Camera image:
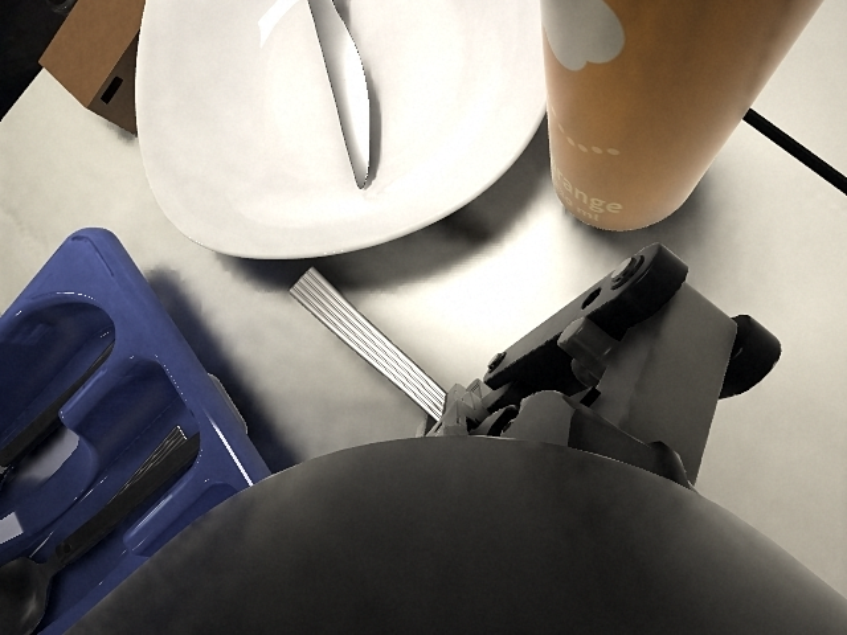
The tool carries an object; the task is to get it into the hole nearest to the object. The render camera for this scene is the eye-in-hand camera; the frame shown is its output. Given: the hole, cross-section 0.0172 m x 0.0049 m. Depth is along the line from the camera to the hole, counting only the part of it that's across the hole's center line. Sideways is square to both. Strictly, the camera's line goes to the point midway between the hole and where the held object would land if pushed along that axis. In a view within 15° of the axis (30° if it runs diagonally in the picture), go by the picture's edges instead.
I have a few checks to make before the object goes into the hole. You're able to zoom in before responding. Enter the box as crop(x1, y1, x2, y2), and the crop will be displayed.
crop(0, 0, 430, 430)
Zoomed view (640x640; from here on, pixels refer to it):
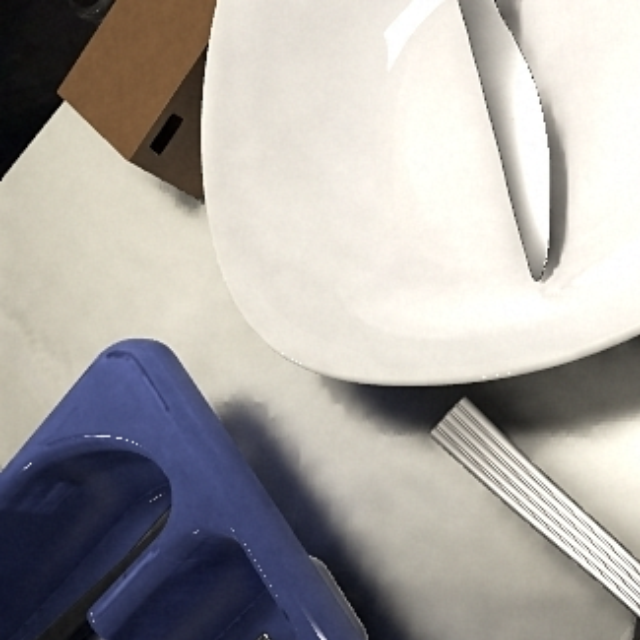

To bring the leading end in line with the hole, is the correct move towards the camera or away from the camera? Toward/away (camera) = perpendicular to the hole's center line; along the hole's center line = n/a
Away

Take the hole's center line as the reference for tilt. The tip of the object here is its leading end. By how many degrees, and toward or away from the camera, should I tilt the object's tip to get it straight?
3 degrees, toward the camera.

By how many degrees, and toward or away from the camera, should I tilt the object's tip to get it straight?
3 degrees, toward the camera.

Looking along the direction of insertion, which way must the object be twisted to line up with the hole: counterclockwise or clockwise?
counterclockwise

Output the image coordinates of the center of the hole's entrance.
(165, 134)

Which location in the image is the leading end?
(446, 415)

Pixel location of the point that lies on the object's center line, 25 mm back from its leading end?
(502, 466)

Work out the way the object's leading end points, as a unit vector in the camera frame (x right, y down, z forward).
[-0.71, -0.60, 0.36]

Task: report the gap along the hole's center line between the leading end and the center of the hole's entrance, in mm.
177.6

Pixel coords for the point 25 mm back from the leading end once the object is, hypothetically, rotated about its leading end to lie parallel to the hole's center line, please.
(503, 468)

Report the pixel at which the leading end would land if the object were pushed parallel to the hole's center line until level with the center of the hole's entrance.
(141, 129)
